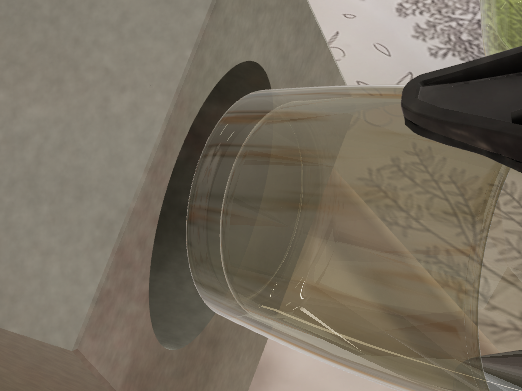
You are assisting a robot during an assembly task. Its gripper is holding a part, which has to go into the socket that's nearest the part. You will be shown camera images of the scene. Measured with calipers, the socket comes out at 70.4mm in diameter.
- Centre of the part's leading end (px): (246, 203)
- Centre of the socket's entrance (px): (213, 206)
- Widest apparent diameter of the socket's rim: 300 px
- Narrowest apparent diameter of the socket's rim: 95 px
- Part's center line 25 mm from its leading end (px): (339, 220)
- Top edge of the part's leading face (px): (270, 90)
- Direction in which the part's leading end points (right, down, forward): [-0.83, -0.15, 0.54]
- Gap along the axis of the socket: 7.0 mm
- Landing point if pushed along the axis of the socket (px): (219, 195)
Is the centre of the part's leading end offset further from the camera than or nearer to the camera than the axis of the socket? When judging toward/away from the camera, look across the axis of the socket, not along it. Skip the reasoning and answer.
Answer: Further
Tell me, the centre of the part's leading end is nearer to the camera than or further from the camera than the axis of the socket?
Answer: Further
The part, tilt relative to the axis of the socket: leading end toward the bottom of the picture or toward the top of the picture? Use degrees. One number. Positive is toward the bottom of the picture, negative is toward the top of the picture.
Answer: 5
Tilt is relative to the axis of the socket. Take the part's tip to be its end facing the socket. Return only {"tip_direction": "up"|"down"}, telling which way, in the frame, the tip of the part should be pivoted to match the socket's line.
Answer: {"tip_direction": "up"}
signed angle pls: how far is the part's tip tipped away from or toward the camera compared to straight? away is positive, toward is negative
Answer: +13°
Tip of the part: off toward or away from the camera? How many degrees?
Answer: Away, 13°
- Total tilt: 14°
